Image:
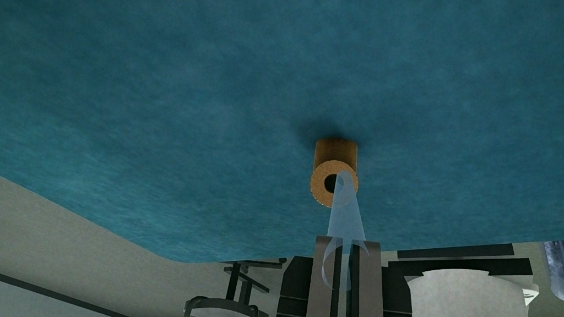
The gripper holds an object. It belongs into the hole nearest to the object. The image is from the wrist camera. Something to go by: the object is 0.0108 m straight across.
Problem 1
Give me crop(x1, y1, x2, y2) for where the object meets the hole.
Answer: crop(300, 120, 400, 220)
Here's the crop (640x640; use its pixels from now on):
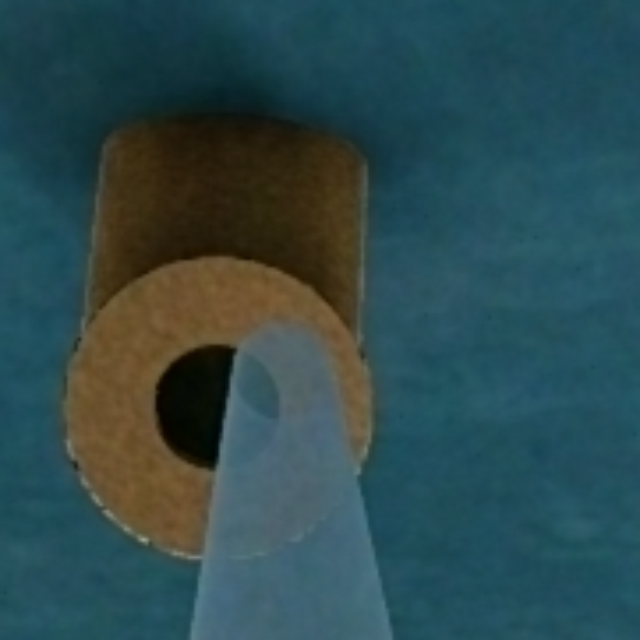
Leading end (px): (282, 370)
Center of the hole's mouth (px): (216, 407)
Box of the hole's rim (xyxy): [153, 345, 280, 470]
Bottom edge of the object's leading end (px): (282, 419)
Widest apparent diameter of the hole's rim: 128 px
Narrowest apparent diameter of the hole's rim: 124 px
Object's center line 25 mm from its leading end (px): (283, 398)
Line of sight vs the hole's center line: 3.5°

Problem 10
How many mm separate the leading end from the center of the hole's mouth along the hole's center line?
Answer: Can't tell exactly from nearly end-on: roughly 3 to 32 mm. A side view would help.
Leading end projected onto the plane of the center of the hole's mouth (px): (280, 367)
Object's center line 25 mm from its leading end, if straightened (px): (290, 382)

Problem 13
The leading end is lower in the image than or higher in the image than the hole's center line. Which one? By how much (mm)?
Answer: 4.7 mm higher

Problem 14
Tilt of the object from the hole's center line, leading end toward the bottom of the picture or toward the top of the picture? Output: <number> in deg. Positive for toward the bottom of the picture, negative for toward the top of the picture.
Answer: -3.9

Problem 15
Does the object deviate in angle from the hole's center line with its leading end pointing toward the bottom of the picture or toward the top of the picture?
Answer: Up

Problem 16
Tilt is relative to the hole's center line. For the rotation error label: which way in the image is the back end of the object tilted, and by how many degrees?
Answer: Left, 1.5°

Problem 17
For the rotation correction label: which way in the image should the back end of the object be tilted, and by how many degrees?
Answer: Right, 1.5°
